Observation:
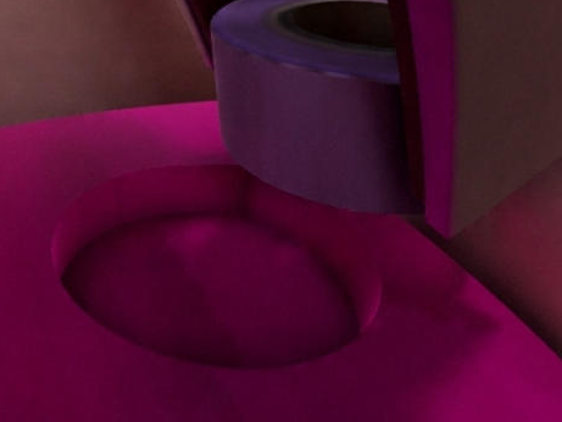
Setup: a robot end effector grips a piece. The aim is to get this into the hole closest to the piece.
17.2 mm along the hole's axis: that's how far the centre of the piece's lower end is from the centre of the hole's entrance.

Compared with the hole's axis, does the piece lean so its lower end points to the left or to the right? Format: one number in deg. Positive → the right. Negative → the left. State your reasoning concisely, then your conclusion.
Lower end at (365, 123)
10 mm back along its center line: (370, 63)
If it were straight, that would be at (381, 62)
The difference has a component of 12.0 px to the left
At about 6.9 px/mm, that's 12.0 / 6.9 = 1.7 mm
Its tail end leans asin(1.7 / 10) = 10° that way, so its lower end points to the right
=> 10

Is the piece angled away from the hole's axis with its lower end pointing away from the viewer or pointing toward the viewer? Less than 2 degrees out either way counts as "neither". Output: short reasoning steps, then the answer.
If it were straight, the piece would be seen about 72° from end-on
It's seen about 63° from end-on
Its tail end leans 72 - 63 = 9° toward the viewer, so its lower end points away from the viewer
=> Away

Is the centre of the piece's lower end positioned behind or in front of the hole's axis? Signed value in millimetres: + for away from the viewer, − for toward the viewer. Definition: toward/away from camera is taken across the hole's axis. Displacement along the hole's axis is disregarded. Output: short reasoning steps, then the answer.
Lower end at (365, 123), hole at (223, 236)
Gap along the axis ≈ 17.2 mm
Pushed straight in, it lands at (338, 216)
Its miss has a component of 48.3 px away from the viewer
Scale that way ≈ 3.22 px/mm
Offset = 48.3 / 3.22 = 15.0 mm
=> 15.0
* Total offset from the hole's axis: 22.5 mm
